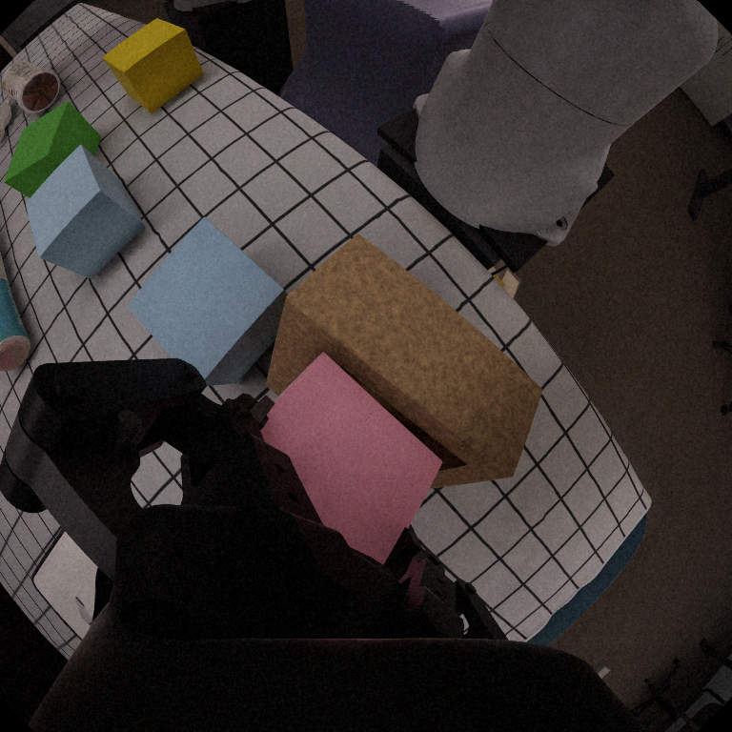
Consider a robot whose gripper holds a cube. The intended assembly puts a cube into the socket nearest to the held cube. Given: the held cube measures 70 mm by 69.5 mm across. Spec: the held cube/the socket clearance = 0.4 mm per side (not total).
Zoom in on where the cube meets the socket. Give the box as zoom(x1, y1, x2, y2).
zoom(180, 230, 530, 580)
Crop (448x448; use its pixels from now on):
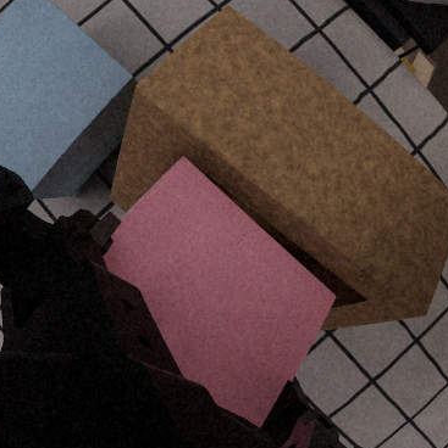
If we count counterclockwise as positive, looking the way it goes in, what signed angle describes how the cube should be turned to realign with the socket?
8°
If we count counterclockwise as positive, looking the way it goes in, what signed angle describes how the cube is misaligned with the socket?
-8°
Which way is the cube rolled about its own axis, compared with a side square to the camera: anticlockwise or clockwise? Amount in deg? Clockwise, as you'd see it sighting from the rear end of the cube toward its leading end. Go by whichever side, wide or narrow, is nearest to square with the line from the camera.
clockwise, 15°
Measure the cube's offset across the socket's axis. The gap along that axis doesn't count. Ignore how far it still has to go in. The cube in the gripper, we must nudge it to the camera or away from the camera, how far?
Away from the camera, 3.6 mm.
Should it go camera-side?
No.
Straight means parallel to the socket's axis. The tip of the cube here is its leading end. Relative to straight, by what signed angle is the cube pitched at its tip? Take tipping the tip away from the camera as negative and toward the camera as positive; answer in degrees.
-5°
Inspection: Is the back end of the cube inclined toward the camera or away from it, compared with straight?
The back end is inclined 5° toward the camera.
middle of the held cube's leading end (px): [217, 250]
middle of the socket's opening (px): [251, 260]
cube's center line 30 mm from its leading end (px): [173, 312]
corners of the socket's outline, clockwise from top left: [204, 172], [368, 300], [281, 317], [163, 228]
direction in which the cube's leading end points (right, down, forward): [0.50, -0.65, 0.57]
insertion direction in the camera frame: [0.52, -0.69, 0.50]
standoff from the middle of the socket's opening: 5.8 mm
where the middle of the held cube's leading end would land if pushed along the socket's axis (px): [225, 239]
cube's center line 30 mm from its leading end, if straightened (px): [172, 313]
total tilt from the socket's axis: 5°
